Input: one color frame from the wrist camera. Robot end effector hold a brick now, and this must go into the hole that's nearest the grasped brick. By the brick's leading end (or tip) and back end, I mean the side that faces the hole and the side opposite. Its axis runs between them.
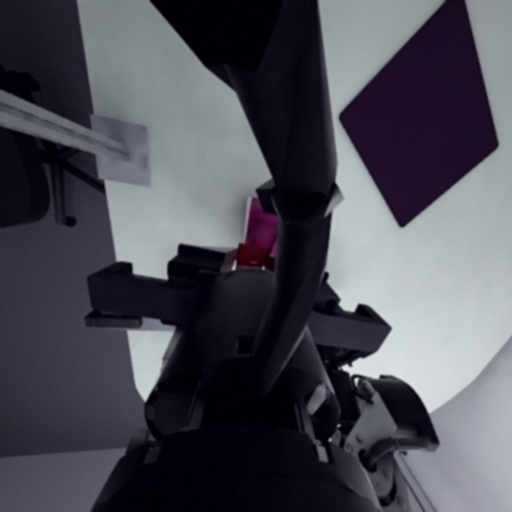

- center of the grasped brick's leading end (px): (250, 255)
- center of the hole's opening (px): (263, 238)
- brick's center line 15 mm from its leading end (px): (248, 266)
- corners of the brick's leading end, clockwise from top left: (238, 242), (267, 247), (258, 265), (237, 261)
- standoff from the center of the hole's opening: 31.0 mm
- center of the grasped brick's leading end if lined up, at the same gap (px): (261, 256)
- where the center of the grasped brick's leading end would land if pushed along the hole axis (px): (253, 238)
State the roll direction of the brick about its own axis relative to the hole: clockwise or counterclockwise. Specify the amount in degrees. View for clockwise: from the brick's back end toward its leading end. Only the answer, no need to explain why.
clockwise, 0.6°
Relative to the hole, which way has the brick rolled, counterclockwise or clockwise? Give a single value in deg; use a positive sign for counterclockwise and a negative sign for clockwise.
-0.6
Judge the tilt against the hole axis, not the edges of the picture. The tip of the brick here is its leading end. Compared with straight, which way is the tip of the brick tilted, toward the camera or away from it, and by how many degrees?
Toward the camera, 15.4°
